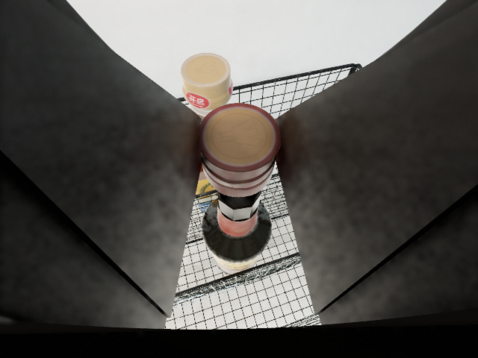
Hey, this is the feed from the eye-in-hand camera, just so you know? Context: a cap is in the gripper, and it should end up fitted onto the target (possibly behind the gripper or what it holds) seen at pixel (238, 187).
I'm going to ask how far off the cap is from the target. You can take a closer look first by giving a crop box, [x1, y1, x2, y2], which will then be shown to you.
[150, 100, 290, 240]
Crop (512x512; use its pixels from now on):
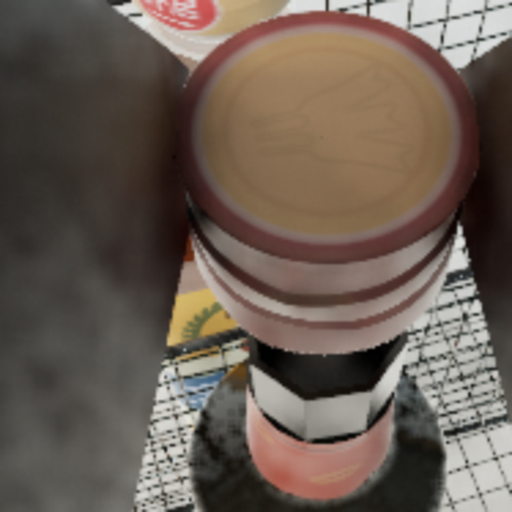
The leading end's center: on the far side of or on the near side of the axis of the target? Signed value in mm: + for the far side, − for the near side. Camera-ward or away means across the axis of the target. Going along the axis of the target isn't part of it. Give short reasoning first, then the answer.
Leading end at [323, 243], target at [325, 321]
Gap along the axis ≈ 29.3 mm
Pushed straight on, it lands at [321, 335]
Its miss has a component of 14.6 px to the near side
Scale that way ≈ 5.78 px/mm
Offset = 14.6 / 5.78 = 2.5 mm
Answer: -2.5
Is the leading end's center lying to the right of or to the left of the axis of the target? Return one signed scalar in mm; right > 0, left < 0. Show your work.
Leading end at [323, 243], target at [325, 321]
Gap along the axis ≈ 29.3 mm
Pushed straight on, it lands at [321, 335]
Its miss has a component of 3.5 px left
Scale that way ≈ 6.36 px/mm
Offset = 3.5 / 6.36 = 0.6 mm
Answer: -0.6
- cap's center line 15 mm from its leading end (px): [325, 177]
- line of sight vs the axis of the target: 25°
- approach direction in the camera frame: [-0.02, 0.45, 0.89]
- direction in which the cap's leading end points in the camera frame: [-0.01, 0.44, 0.90]
